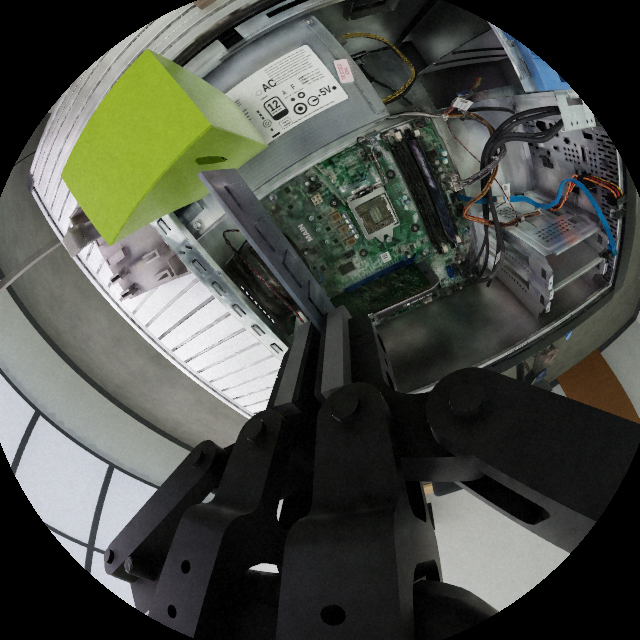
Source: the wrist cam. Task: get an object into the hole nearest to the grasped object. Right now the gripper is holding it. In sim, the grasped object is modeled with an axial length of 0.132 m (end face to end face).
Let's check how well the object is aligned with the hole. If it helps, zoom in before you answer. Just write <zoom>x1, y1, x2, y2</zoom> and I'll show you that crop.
<zoom>70, 60, 330, 320</zoom>
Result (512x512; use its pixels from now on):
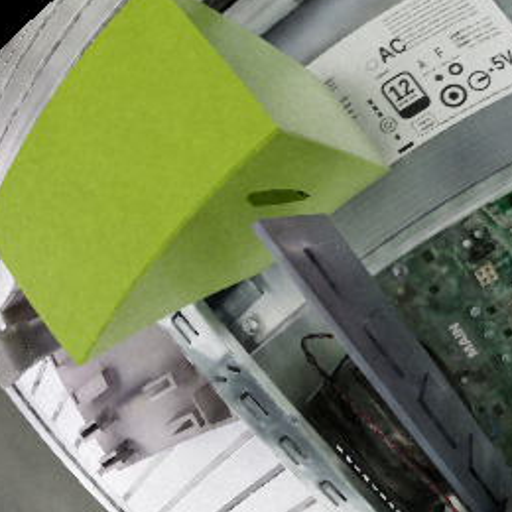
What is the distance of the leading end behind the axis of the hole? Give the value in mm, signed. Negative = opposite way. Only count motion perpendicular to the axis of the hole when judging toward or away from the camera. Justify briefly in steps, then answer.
Leading end at (294, 217), hole at (281, 197)
Gap along the axis ≈ 8.4 mm
Pushed straight in, it lands at (263, 178)
Its miss has a component of 26.1 px toward the viewer
Scale that way ≈ 1.51 px/mm
Offset = 26.1 / 1.51 = 17.3 mm
Answer: -17.3
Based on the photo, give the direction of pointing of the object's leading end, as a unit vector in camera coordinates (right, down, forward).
[-0.51, -0.67, -0.54]
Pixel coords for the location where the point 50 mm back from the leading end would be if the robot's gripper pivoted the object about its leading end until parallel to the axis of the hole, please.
(477, 459)
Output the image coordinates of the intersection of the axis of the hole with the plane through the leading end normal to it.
(306, 230)
